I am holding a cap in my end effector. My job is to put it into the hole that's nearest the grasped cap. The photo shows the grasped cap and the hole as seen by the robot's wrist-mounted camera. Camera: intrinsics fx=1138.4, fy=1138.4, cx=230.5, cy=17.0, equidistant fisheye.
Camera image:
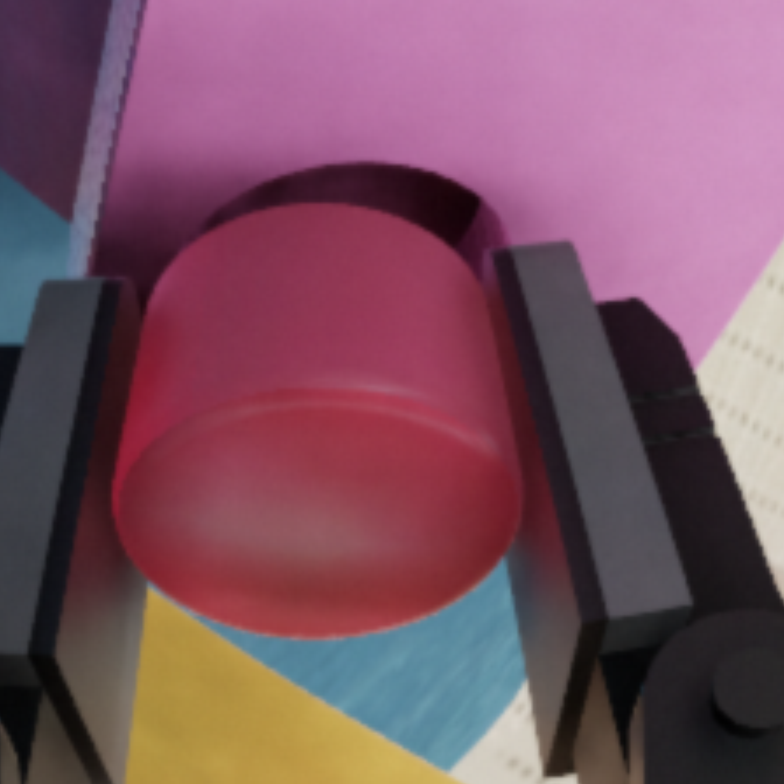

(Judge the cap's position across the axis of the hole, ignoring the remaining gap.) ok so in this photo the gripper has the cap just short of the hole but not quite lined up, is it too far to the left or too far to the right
too far to the left
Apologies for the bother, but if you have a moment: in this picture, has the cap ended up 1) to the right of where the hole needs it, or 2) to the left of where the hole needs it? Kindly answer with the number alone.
2
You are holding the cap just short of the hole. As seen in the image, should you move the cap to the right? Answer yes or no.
Yes
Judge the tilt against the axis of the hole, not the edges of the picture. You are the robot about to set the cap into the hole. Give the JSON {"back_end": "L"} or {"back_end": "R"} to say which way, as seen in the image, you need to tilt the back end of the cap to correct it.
{"back_end": "R"}
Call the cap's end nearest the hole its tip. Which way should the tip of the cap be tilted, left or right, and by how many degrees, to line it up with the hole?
Left, 4.5 degrees
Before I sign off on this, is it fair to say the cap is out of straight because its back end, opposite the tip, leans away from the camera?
No
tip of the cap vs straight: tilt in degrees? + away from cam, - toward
+9.4°
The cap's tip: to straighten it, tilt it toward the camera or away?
Toward, by 9.4°.
